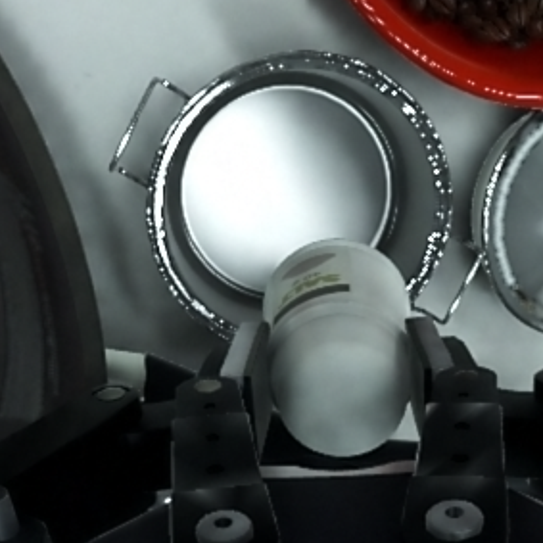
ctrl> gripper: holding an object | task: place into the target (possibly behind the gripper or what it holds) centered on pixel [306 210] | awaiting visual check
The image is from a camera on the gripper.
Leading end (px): (336, 308)
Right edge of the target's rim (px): (448, 202)
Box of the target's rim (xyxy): [152, 56, 448, 353]
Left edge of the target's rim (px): (151, 217)
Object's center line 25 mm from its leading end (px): (338, 336)
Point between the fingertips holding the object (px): (339, 350)
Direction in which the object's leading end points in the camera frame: [-0.08, -0.09, 0.99]
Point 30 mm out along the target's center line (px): (327, 231)
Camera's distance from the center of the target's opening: 20.9 cm
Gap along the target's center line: 6.6 mm
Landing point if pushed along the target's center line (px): (331, 302)
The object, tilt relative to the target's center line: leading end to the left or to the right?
Right
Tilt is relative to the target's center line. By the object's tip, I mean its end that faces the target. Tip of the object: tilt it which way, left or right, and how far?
13° to the left
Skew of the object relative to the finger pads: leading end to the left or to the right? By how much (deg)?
1° left
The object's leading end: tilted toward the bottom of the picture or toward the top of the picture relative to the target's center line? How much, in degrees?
1° down
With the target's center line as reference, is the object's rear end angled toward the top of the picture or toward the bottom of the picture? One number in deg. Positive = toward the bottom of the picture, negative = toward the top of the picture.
-1
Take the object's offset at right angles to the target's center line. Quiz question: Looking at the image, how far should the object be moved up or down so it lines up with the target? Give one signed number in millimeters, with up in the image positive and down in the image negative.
+30.9 mm
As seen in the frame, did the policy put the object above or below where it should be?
Below
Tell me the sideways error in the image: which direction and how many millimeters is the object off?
Right, 7.7 mm
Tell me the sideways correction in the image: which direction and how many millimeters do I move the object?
Left, 7.7 mm
